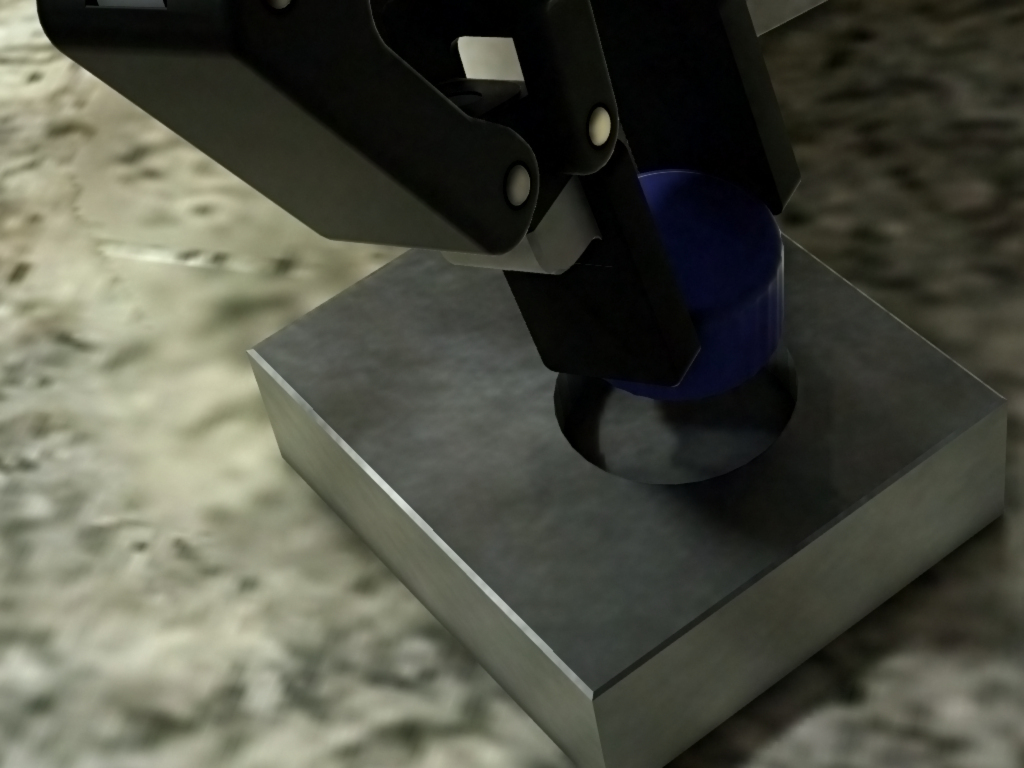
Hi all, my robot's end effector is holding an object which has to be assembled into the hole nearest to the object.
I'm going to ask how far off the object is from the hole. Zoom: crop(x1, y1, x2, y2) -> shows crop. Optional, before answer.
crop(480, 130, 880, 530)
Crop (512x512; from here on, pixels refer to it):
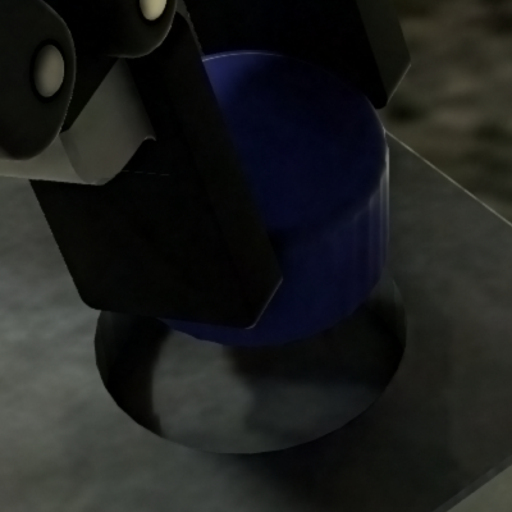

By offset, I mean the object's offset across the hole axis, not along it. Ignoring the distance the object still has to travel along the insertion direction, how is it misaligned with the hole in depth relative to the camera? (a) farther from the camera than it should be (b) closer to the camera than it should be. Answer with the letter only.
a

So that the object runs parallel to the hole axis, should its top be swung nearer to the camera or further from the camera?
Further

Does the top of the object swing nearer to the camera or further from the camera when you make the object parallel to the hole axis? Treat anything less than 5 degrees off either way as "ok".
ok
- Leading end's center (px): (251, 241)
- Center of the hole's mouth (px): (249, 331)
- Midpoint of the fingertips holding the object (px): (250, 185)
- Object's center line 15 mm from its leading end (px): (249, 150)
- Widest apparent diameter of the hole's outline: 314 px
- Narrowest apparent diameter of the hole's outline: 232 px
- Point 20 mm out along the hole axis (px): (233, 209)
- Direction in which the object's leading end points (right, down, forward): [0.07, 0.64, 0.77]

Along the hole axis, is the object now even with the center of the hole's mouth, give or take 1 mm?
No
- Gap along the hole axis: 7 mm
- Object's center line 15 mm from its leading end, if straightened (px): (239, 147)
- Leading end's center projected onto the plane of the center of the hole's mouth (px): (256, 284)
